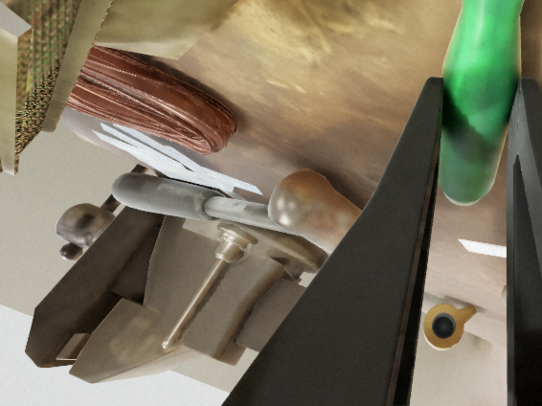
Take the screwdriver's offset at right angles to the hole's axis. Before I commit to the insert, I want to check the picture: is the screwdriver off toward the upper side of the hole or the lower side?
It's off toward the upper side in the picture.
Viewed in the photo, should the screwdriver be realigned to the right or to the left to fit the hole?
Right
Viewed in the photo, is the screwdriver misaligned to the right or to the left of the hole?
Left
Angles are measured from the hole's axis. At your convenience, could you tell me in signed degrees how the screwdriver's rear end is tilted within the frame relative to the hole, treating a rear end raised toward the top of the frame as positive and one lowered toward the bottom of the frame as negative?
+4°
